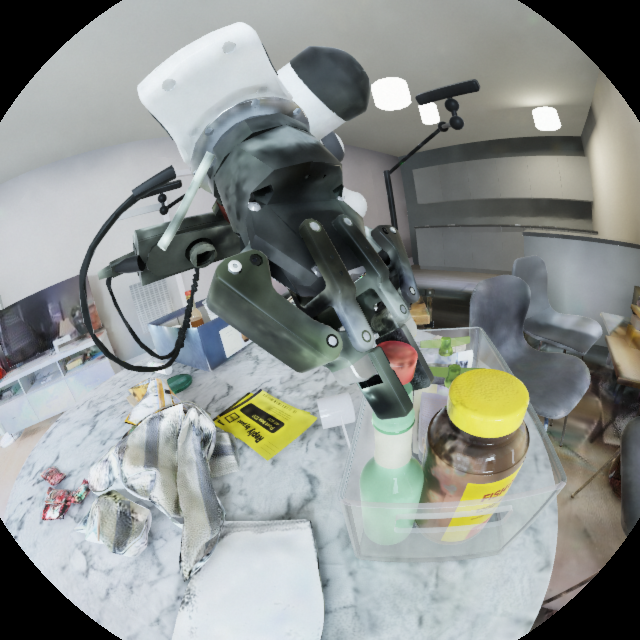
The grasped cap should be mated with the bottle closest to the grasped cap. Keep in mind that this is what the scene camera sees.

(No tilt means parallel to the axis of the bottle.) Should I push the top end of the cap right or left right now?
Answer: Left

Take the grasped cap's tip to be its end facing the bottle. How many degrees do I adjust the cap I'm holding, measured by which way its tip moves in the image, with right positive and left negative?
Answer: 8°

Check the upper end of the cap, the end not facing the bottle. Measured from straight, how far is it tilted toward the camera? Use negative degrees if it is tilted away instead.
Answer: 5°
